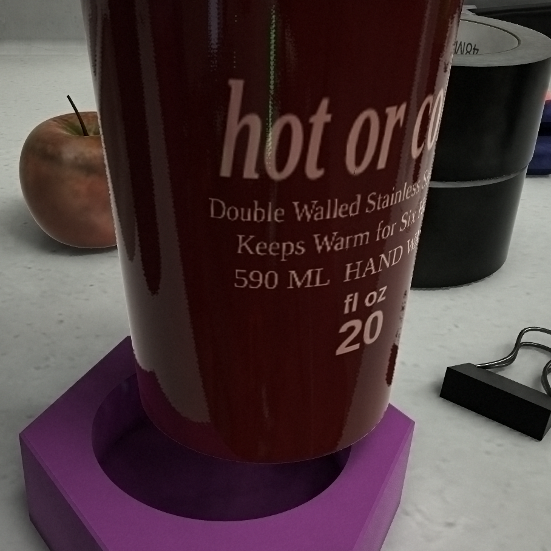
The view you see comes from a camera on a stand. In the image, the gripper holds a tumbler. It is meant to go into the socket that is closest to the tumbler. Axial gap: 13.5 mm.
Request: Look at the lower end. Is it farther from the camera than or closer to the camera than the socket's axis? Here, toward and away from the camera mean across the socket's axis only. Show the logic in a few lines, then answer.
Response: Lower end at x=264, y=387, socket at x=222, y=426
Gap along the axis ≈ 13.5 mm
Pushed straight in, it lands at x=262, y=425
Its miss has a component of 3.1 px farther from the camera
Scale that way ≈ 2.22 px/mm
Offset = 3.1 / 2.22 = 1.4 mm
Answer: farther
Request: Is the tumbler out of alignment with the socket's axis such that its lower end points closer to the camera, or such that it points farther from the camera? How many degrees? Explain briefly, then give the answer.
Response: If it were straight, the tumbler would be seen about 54° from end-on
It's seen about 56° from end-on
Its upper end leans 56 - 54 = 2° farther from the camera, so its lower end points closer to the camera
Answer: 2 deg closer
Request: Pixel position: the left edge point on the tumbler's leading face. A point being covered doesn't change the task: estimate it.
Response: x=141, y=385
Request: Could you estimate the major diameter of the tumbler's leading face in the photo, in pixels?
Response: 250
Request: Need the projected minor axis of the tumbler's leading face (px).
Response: 139
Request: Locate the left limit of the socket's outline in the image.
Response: x=93, y=420
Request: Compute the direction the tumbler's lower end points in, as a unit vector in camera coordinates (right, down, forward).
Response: [-0.01, 0.88, 0.47]
